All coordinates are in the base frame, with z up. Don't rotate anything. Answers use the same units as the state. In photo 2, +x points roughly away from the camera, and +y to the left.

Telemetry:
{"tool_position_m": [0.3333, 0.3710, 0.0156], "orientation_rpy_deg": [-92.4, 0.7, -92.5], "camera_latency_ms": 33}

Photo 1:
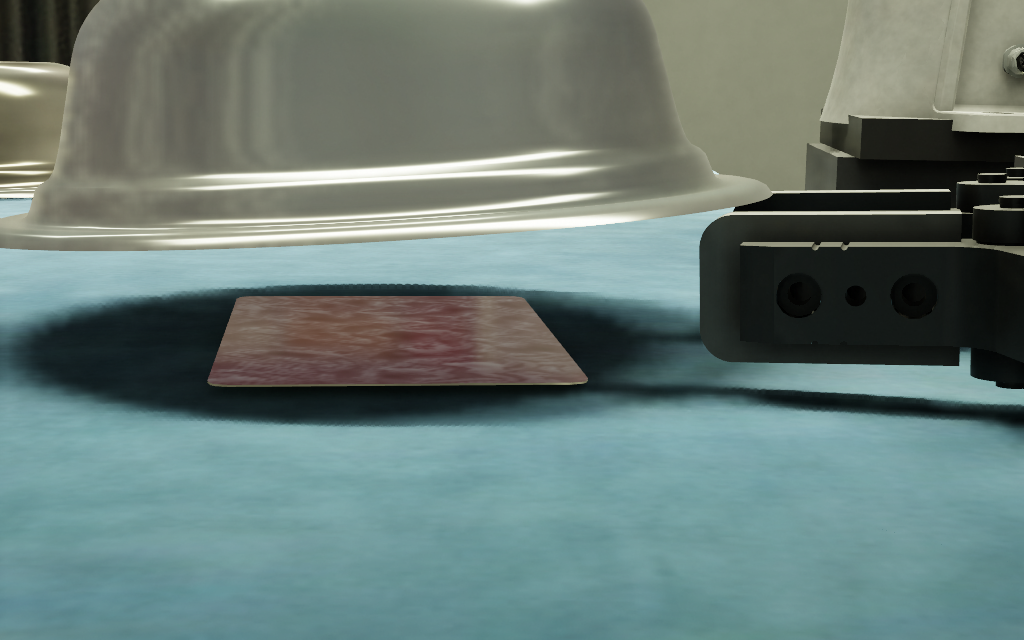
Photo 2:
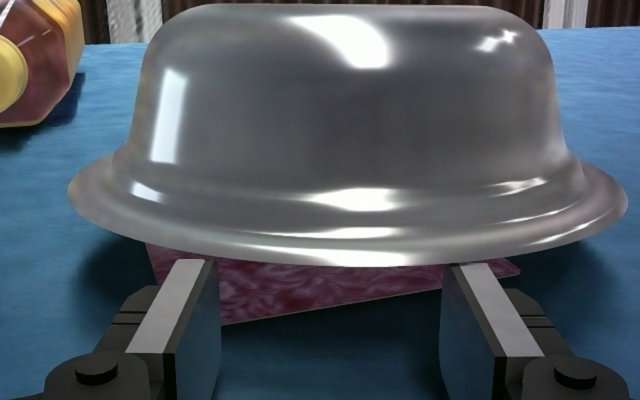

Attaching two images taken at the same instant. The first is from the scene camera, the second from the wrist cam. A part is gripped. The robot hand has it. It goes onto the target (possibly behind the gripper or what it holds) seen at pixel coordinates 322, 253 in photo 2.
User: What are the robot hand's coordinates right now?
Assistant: [0.3333, 0.3710, 0.0156]
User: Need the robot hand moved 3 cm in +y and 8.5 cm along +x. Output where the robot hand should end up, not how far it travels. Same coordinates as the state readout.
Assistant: [0.4183, 0.4010, 0.0156]
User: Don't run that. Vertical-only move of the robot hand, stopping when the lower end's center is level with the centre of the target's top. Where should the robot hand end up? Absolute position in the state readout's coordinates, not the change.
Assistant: [0.3333, 0.3710, -0.0050]
